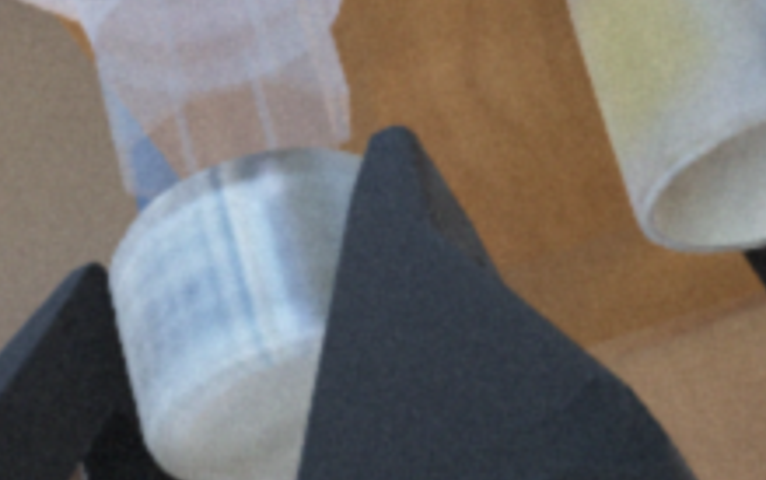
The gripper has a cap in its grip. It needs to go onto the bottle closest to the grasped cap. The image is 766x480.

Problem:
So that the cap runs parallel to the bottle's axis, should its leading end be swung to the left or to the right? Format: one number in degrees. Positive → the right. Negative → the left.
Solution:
0
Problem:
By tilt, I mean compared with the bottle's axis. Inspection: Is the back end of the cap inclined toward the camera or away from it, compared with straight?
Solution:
The back end is inclined 7° toward the camera.
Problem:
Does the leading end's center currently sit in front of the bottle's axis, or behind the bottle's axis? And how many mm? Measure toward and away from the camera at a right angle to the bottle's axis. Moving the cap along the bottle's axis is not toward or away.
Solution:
Behind, 1.6 mm
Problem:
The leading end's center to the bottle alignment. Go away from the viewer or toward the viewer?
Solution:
Toward
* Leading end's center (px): (261, 231)
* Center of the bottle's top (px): (235, 143)
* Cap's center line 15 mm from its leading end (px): (298, 373)
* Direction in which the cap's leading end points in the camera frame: [-0.23, -0.70, 0.67]
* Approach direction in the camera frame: [-0.24, -0.78, 0.58]
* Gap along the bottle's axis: 8.7 mm
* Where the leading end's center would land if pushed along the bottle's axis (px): (239, 150)
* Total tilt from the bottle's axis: 7 degrees
